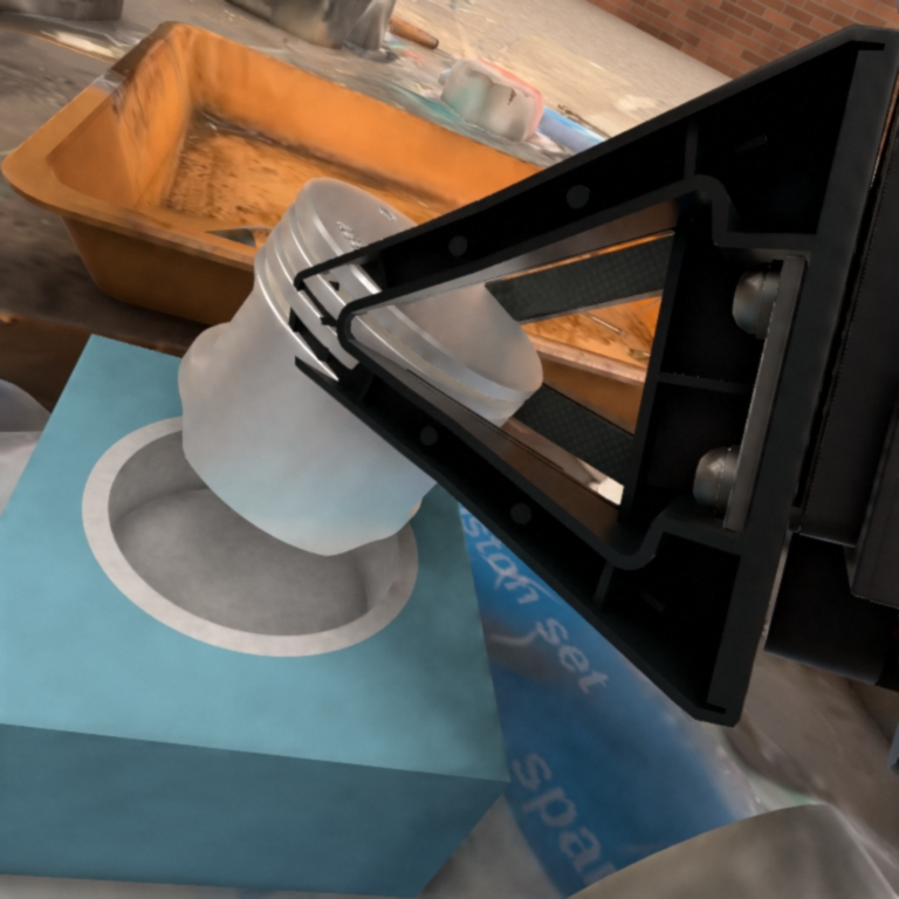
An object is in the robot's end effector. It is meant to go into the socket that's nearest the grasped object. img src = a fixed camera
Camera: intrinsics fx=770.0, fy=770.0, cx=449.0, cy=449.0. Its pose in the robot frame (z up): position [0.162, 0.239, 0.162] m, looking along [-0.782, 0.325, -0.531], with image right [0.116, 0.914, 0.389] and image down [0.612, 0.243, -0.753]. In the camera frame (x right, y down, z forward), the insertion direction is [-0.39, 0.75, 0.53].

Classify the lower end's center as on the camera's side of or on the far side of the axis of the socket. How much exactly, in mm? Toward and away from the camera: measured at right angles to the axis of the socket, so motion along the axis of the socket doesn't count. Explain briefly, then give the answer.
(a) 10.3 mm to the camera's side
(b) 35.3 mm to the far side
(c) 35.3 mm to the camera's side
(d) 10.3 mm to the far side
Lower end at (290, 450), socket at (264, 517)
Gap along the axis ≈ 10.3 mm
Pushed straight in, it lands at (277, 487)
Its miss has a component of 33.5 px away from the camera
Scale that way ≈ 3.24 px/mm
Offset = 33.5 / 3.24 = 10.3 mm
So: d
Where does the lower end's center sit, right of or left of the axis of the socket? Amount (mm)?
right, 0.3 mm
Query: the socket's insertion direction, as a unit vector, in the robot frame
[0.00, 0.00, -1.00]
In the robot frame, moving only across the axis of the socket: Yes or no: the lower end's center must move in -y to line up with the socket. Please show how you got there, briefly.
Move right ≈ -0.3 mm, along [0.17, 0.99, 0.00]
Move away from the camera ≈ -10.3 mm, along [-0.99, 0.17, 0.00]
y: -0.3 × 0.99 + -10.3 × 0.17 = -2.0 mm
So: yes
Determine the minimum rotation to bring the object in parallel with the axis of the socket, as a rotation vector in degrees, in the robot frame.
[17, 1, 0]
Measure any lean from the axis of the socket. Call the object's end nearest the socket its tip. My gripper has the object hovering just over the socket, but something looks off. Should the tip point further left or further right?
Further right.
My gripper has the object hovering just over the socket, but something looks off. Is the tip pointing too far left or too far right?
Too far left.
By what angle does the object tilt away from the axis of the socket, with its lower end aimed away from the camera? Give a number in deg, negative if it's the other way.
-4
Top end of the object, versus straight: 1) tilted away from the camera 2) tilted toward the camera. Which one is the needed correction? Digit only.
2
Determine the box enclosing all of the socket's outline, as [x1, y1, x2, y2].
[108, 426, 398, 635]
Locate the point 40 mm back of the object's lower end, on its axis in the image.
(412, 304)
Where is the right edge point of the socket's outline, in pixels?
(398, 563)
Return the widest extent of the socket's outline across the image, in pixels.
298 px
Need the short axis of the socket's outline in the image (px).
200 px
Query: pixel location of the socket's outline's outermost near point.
(223, 626)
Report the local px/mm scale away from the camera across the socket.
3.4
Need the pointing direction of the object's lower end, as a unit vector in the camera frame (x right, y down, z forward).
[-0.64, 0.66, 0.39]
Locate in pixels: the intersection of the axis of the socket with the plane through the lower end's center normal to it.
(278, 480)
